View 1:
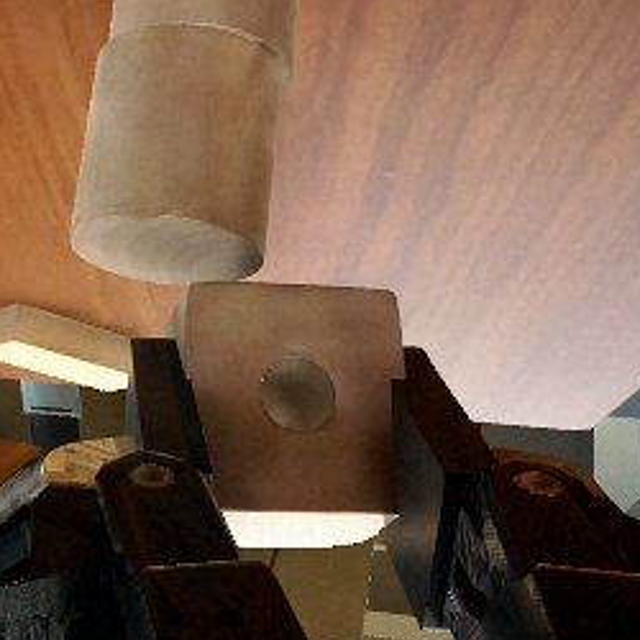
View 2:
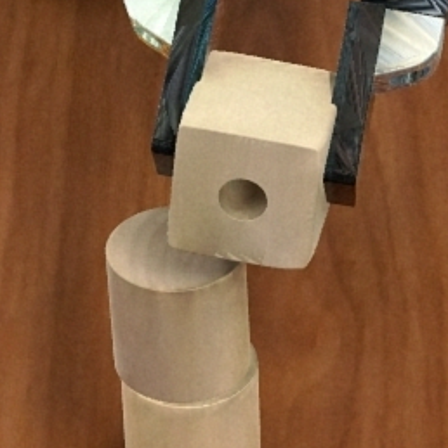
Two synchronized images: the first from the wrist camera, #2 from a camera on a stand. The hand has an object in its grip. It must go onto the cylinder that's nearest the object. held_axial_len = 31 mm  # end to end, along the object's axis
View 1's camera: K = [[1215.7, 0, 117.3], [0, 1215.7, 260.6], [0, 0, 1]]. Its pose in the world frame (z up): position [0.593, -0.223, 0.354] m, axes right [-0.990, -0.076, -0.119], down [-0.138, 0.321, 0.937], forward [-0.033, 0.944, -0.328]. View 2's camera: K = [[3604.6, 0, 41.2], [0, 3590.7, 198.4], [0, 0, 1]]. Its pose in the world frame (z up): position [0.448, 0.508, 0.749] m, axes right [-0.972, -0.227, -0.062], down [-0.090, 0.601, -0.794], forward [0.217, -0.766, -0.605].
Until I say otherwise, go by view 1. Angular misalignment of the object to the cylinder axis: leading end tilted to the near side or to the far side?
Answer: far side
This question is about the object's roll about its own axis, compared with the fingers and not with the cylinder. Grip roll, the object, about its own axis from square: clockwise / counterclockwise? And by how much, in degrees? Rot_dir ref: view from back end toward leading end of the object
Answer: clockwise, 3°
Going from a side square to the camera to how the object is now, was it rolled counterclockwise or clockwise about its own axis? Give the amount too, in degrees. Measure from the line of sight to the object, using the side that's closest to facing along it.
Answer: clockwise, 13°
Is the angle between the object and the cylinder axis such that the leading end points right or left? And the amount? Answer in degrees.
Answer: left, 6°
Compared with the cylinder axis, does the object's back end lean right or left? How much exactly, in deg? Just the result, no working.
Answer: right, 6°
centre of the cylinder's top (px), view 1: [166, 253]
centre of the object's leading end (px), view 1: [269, 317]
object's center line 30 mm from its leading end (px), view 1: [276, 528]
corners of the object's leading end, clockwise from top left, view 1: [185, 277], [399, 287], [340, 351], [156, 343]
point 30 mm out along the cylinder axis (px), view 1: [143, 457]
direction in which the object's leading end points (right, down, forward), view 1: [0.01, -0.93, 0.37]
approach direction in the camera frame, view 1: [0.12, -0.94, 0.33]
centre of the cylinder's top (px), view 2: [175, 247]
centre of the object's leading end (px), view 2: [250, 222]
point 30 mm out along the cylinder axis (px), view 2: [169, 129]
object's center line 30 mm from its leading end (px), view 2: [263, 100]
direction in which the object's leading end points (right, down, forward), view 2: [-0.05, 0.81, 0.59]
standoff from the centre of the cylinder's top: 8 mm
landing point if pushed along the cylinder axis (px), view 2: [251, 252]
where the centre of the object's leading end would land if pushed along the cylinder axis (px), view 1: [273, 267]
